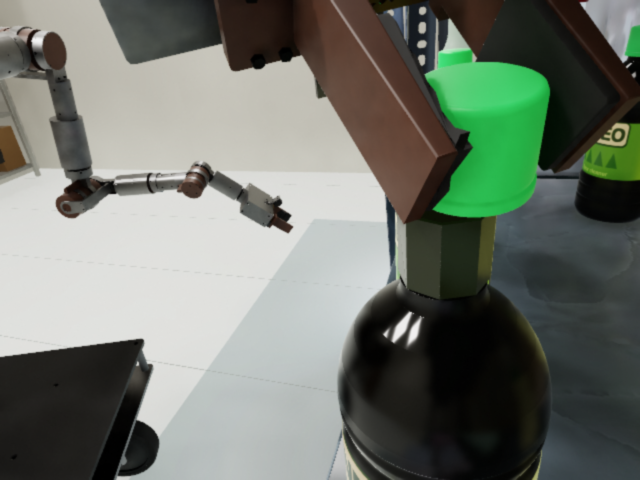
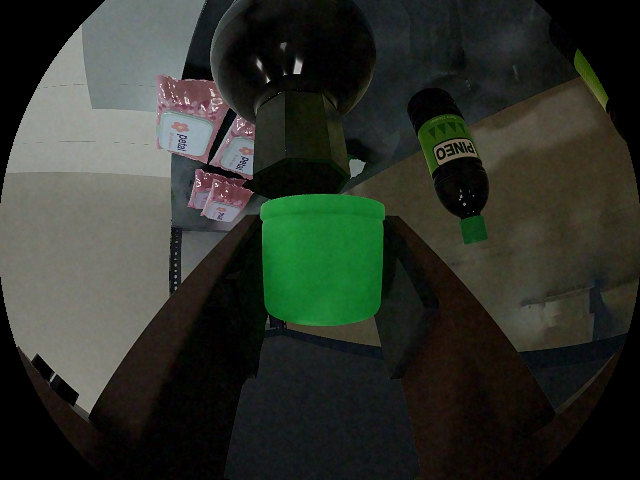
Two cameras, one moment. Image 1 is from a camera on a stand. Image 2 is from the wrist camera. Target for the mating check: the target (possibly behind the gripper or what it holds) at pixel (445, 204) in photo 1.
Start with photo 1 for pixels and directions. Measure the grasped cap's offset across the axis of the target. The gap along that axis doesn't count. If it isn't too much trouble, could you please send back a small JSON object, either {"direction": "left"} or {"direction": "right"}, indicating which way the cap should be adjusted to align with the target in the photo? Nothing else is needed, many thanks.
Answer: {"direction": "left"}
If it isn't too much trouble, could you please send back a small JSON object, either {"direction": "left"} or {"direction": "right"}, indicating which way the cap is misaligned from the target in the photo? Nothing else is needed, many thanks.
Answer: {"direction": "right"}
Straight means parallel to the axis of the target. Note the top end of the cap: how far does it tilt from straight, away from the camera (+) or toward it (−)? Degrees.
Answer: -12°
